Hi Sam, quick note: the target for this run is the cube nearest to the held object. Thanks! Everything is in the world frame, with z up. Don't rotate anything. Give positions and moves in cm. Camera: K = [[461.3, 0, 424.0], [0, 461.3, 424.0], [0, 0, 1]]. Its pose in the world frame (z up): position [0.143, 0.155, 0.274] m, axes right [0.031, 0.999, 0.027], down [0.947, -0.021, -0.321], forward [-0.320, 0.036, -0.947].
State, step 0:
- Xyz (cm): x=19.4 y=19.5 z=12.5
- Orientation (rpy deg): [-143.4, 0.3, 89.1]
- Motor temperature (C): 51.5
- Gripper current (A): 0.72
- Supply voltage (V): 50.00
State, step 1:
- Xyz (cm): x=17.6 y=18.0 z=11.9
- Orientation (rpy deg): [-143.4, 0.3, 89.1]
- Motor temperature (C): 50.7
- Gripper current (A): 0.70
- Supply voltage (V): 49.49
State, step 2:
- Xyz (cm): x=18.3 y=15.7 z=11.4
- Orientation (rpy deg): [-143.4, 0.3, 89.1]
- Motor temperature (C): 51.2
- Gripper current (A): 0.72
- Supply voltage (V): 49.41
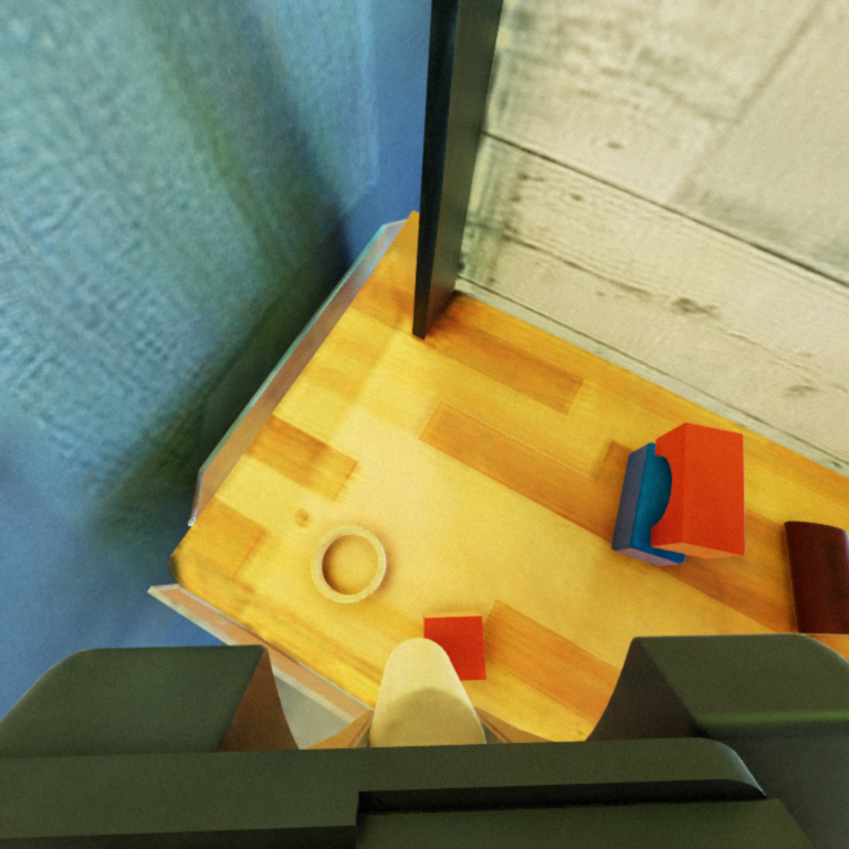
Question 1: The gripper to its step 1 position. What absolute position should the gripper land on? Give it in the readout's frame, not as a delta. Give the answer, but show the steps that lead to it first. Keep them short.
Now at x=18.3 y=15.7 z=11.4
Move by x=-0.7 y=2.3 z=0.5
x: 18.3 - 0.7 = 17.6
y: 15.7 + 2.3 = 18.0
z: 11.4 + 0.5 = 11.9
=> x=17.6 y=18.0 z=11.9
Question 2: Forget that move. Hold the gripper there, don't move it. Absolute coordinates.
x=18.3 y=15.7 z=11.4
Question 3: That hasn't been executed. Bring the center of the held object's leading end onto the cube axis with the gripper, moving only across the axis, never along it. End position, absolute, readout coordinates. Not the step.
x=17.7 y=17.5 z=11.4
